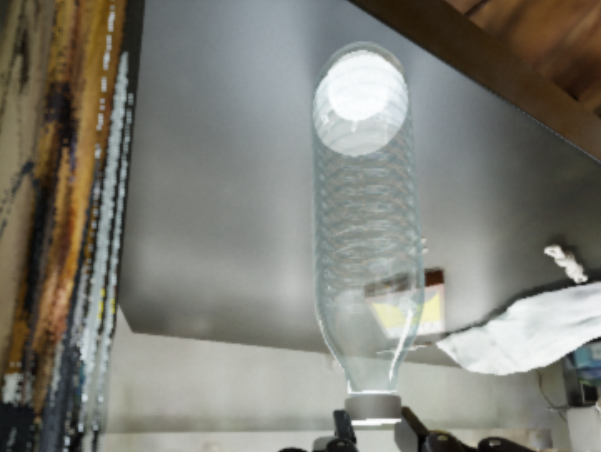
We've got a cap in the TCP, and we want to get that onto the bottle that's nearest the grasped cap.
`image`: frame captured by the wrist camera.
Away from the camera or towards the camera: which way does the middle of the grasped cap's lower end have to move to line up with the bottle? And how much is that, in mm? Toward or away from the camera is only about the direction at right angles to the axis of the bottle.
Can't tell exactly from this view: probably between 9 mm towards and 14 mm away. A closer look or another angle would help.

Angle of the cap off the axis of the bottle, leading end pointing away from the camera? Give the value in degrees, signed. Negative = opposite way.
+1
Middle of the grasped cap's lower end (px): (372, 399)
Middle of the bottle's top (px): (372, 393)
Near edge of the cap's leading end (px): (371, 394)
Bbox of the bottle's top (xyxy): [348, 389, 397, 397]
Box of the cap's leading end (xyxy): [344, 394, 400, 403]
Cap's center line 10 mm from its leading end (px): (373, 418)
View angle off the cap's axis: 81°

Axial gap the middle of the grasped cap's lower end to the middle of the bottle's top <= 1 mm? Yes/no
No
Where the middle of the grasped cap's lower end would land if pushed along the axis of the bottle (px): (371, 394)
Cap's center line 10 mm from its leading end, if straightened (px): (373, 418)
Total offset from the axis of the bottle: 2 mm
